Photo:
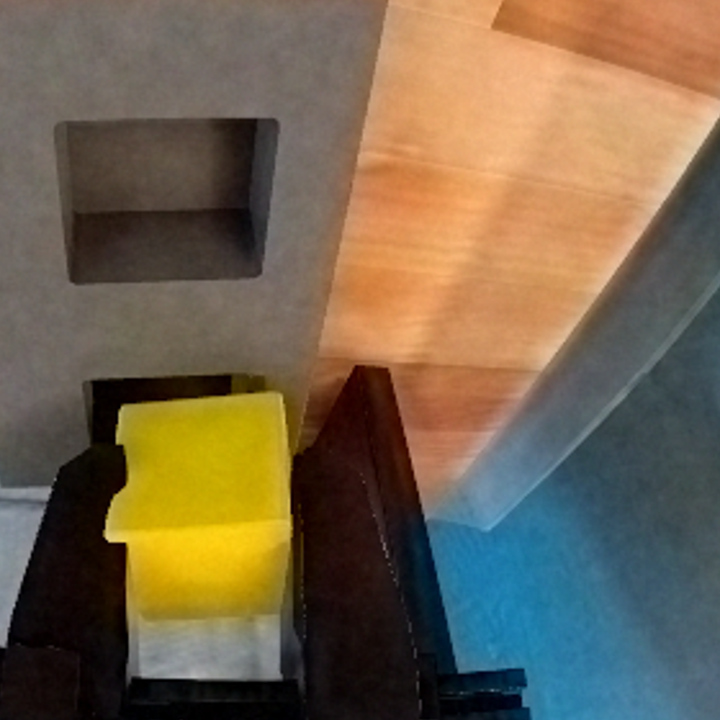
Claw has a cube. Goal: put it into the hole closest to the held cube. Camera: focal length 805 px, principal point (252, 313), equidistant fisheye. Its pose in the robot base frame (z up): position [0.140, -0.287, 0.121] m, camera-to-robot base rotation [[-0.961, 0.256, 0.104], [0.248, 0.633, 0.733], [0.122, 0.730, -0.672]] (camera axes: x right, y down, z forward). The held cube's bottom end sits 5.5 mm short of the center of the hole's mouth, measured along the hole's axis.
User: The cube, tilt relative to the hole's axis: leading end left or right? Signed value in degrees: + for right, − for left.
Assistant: +6
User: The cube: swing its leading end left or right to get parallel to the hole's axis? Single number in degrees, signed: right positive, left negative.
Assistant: -6
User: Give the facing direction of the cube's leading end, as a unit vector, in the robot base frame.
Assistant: [-0.06, 0.15, -0.99]
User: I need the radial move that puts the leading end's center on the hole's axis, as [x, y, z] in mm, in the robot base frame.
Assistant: [7.4, -2.8, 0.0]
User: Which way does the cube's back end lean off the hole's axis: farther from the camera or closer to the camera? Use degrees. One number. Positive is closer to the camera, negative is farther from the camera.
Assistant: +7
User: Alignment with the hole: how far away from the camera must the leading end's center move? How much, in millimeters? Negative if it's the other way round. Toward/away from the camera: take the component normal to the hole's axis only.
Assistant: -0.7
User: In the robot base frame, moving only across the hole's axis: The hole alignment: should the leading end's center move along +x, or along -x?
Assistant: +x
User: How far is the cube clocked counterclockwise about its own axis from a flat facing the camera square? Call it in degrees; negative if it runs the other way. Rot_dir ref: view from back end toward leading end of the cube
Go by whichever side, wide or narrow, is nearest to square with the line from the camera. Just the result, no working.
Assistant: +9
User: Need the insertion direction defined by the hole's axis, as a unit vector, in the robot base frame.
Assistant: [0.00, 0.00, -1.00]
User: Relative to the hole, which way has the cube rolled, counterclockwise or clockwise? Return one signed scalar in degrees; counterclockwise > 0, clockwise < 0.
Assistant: +10
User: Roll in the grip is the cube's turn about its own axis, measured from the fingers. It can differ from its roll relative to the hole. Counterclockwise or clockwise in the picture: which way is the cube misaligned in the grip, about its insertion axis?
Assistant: counterclockwise
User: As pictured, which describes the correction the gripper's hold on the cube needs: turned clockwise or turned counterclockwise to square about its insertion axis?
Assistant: It needs to be turned clockwise.
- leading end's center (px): (211, 448)
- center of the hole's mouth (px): (166, 425)
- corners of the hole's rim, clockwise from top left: (81, 379), (250, 372), (238, 463), (94, 470)
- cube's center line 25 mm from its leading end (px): (209, 563)
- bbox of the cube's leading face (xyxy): [118, 387, 293, 499]
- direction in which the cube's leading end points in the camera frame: [-0.02, -0.64, 0.77]
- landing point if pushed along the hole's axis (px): (208, 424)
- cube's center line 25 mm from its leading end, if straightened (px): (225, 571)
